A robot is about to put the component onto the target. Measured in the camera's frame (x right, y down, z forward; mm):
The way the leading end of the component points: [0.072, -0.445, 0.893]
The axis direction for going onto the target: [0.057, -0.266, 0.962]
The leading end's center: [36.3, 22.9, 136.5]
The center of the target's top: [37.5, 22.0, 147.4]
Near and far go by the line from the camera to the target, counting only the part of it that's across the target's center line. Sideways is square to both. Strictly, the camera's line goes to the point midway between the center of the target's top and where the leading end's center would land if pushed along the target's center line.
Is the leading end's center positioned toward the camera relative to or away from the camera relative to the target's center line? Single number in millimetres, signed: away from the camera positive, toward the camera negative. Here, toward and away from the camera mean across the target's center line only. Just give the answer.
-2.1

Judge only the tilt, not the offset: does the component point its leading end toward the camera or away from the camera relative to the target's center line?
Toward

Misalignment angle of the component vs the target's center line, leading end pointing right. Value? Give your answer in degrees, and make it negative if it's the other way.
5.7
